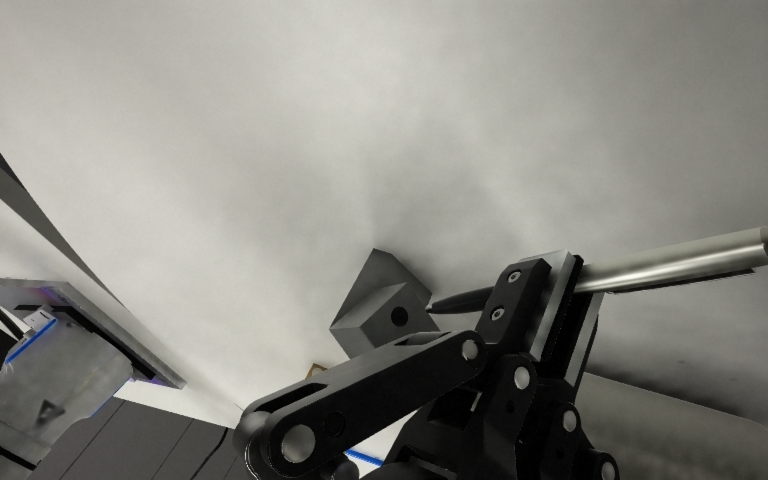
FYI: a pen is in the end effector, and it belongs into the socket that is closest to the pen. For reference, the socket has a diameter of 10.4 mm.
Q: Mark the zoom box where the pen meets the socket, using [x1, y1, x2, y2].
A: [360, 260, 480, 380]
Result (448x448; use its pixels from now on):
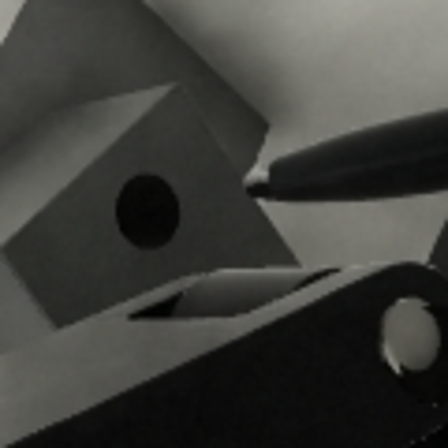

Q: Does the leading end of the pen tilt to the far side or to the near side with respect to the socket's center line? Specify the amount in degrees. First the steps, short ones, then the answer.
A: If it were straight, the pen would be seen about 36° from end-on
It's seen about 39° from end-on
Its tail end leans 39 - 36 = 3° to the far side, so its leading end points to the near side
So: near side, 3°

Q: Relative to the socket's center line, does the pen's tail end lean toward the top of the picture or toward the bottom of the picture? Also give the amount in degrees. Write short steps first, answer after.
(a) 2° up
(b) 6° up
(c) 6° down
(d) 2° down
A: Leading end at [252, 185]
30 mm back along its center line: [420, 154]
If it were straight, that would be at [413, 165]
The difference has a component of 10.8 px toward the top of the picture
At about 9.2 px/mm, that's 10.8 / 9.2 = 1.2 mm
Its tail end leans asin(1.2 / 30) = 2° that way, so its leading end points toward the bottom of the picture
So: a

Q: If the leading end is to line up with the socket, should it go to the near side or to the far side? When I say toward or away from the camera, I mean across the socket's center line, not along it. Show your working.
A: Leading end at [252, 185], socket at [148, 211]
Gap along the axis ≈ 22.8 mm
Pushed straight in, it lands at [155, 197]
Its miss has a component of 9.3 px to the far side
Scale that way ≈ 6.11 px/mm
Offset = 9.3 / 6.11 = 1.5 mm
So: near side
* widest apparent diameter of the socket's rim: 77 px
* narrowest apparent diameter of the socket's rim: 64 px
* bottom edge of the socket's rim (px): [152, 250]
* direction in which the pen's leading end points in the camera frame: [-0.53, 0.25, 0.81]
